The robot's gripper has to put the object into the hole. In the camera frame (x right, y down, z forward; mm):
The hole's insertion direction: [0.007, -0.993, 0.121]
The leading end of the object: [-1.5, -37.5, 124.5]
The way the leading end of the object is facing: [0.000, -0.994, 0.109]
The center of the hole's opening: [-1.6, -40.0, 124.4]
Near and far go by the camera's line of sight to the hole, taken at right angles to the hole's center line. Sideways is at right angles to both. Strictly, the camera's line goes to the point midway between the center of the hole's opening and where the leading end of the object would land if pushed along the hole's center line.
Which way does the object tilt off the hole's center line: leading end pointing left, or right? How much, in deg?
0°
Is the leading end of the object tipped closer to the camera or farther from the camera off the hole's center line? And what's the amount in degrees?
closer, 1°
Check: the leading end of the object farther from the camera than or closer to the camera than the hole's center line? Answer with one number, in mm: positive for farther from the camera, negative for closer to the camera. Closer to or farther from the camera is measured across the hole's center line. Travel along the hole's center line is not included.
0
